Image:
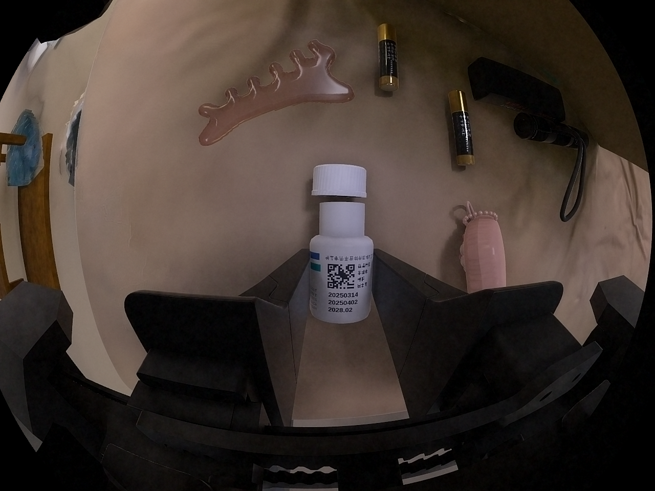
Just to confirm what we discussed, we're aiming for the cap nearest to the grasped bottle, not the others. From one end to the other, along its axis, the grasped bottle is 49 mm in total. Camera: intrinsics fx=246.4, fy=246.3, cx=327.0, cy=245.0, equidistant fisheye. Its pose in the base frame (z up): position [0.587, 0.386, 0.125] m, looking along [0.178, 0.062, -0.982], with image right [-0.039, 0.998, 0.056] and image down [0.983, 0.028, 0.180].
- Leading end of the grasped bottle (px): (342, 203)
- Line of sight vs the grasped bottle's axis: 86°
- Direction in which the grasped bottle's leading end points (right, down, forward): [0.01, -0.99, -0.10]
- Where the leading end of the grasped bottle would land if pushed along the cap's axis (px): (342, 195)
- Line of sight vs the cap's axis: 89°
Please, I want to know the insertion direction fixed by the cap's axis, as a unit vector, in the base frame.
[-1.00, 0.00, 0.00]
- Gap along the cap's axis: 3 mm
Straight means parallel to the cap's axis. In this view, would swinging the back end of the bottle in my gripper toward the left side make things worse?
No
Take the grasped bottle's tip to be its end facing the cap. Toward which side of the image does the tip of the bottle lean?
Left
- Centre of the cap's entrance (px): (338, 196)
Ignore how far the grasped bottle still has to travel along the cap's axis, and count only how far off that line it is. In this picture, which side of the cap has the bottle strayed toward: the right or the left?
It has strayed toward the right.
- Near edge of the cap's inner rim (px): (338, 195)
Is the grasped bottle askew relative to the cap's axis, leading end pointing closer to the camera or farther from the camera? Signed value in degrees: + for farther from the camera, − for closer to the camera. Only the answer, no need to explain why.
4
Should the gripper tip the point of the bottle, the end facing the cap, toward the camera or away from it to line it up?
Toward the camera
